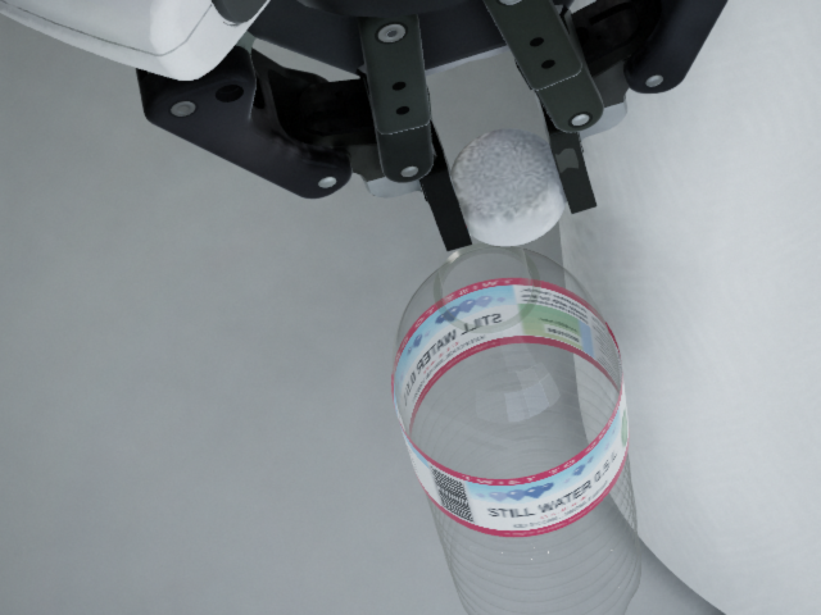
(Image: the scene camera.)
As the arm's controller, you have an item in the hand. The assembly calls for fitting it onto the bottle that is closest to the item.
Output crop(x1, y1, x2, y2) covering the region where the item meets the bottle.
crop(400, 60, 680, 340)
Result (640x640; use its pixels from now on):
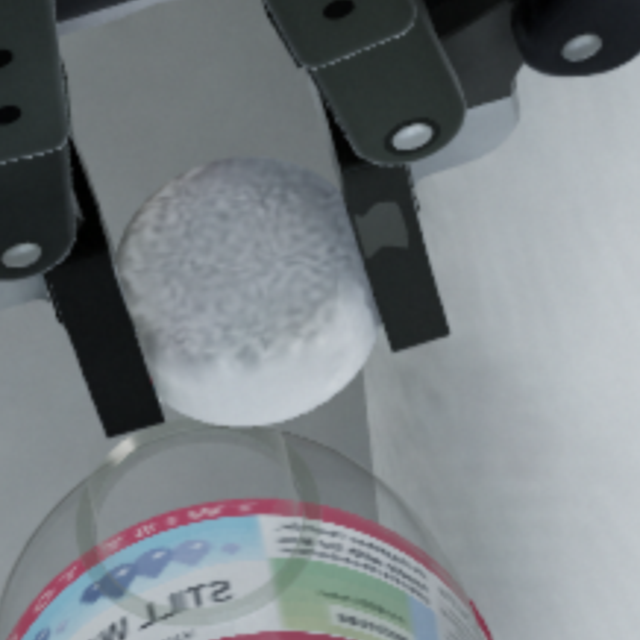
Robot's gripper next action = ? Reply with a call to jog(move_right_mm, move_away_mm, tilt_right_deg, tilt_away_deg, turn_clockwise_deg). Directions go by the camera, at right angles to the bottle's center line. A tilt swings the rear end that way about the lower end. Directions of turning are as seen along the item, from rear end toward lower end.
jog(-10.4, -8.1, 4, 3, 0)
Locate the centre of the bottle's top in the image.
(186, 467)
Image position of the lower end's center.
(253, 315)
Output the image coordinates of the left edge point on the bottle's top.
(87, 487)
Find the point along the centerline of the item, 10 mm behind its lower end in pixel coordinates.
(239, 267)
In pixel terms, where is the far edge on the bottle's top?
(171, 385)
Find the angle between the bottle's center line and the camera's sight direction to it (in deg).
34
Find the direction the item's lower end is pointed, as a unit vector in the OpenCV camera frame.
[0.20, 0.46, 0.87]
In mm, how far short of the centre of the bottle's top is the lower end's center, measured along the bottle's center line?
14.6 mm
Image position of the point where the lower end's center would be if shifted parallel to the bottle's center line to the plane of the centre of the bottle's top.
(267, 389)
